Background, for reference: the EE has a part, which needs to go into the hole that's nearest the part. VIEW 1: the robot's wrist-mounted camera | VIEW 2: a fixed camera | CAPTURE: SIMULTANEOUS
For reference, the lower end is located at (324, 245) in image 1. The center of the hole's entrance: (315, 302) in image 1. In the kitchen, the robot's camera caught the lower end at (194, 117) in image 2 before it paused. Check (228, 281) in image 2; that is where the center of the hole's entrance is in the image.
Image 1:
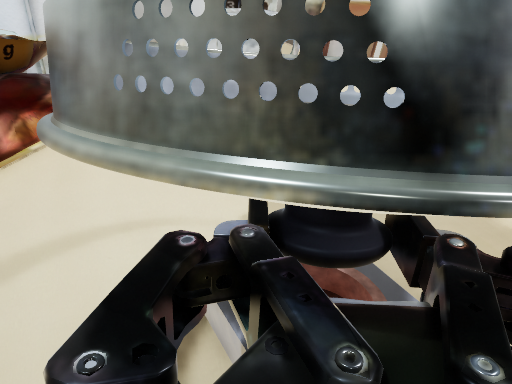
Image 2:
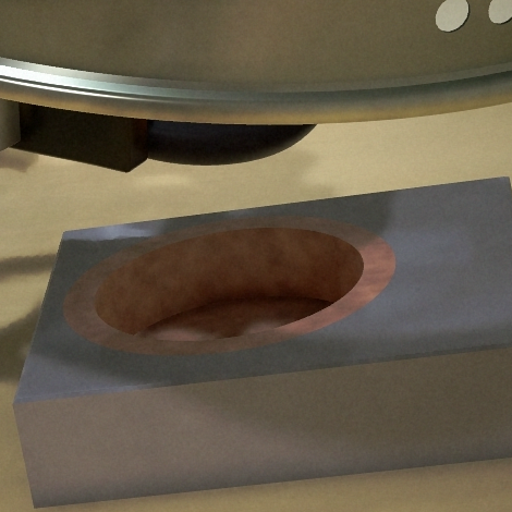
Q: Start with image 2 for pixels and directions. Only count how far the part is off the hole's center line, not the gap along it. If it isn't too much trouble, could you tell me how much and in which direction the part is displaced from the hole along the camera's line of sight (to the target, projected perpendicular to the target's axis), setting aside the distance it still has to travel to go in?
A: 2.1 mm away from the camera
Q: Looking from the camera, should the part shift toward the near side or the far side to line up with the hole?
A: Near side
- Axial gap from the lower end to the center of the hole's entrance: 36.6 mm
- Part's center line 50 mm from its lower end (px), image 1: (335, 128)
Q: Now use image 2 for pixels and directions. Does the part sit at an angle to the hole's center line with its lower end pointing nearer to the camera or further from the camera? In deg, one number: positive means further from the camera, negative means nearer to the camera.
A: 8
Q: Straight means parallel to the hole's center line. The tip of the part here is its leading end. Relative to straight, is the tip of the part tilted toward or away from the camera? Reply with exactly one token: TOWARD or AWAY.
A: AWAY
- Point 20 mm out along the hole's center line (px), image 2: (213, 194)
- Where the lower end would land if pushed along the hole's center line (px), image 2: (221, 278)
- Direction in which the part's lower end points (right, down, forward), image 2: [-0.04, 0.85, 0.52]
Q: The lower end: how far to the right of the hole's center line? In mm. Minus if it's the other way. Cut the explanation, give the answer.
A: -1.3
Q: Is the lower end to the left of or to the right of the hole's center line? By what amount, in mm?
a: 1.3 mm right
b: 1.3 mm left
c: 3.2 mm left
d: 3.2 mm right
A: b
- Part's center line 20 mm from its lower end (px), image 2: (200, 29)
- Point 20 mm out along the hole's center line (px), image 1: (320, 271)
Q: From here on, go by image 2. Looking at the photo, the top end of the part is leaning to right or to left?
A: right
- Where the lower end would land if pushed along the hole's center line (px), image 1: (314, 306)
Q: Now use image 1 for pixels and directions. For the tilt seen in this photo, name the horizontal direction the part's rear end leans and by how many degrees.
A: Left, 3°
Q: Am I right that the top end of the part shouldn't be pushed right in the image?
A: No
